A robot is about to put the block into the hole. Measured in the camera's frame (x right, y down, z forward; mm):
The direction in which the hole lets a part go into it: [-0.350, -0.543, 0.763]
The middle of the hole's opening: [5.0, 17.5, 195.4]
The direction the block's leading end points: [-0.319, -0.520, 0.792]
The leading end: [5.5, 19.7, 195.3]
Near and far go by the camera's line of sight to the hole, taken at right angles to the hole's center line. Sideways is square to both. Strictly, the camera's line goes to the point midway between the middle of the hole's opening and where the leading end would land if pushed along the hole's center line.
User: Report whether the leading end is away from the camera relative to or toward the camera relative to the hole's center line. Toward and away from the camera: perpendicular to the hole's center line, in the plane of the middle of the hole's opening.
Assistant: Away
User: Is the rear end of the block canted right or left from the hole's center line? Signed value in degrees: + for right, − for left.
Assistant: -1
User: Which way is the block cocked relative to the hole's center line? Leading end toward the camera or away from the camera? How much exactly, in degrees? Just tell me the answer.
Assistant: Away, 3°
